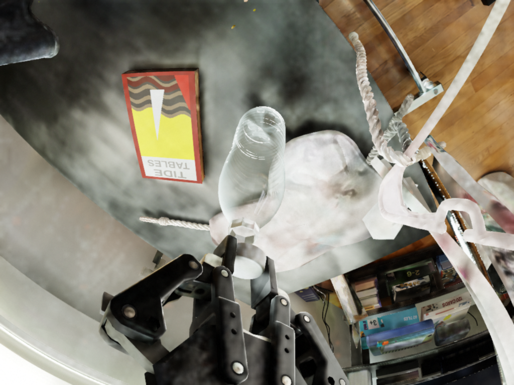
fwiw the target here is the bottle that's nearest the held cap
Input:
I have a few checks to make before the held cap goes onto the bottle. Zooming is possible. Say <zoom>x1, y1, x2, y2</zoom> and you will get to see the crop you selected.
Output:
<zoom>190, 200, 290, 300</zoom>
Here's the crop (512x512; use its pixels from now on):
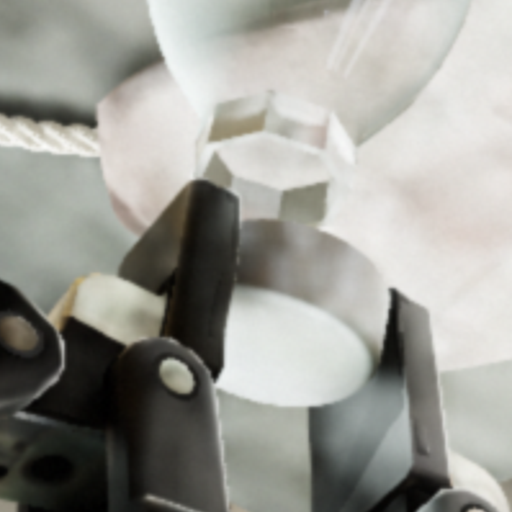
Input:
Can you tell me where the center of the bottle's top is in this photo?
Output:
(269, 186)
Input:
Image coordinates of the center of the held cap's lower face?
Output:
(286, 284)
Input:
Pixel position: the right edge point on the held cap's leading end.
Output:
(389, 306)
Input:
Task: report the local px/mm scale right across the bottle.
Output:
6.6
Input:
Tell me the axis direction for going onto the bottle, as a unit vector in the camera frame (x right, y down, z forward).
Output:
[0.10, -0.64, 0.76]
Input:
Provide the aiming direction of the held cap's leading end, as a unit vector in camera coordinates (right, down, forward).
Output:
[0.16, -0.63, 0.76]
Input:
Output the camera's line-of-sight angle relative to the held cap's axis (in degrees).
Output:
55 deg
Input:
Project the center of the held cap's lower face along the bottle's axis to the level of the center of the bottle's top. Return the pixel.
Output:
(302, 183)
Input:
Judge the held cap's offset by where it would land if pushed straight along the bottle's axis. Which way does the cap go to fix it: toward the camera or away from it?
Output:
Away from the camera, 1.9 mm.
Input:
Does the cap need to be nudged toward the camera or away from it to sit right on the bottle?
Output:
Away from it
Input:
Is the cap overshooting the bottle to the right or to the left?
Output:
right
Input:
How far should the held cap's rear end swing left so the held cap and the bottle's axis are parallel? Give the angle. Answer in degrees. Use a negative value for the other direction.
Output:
-3
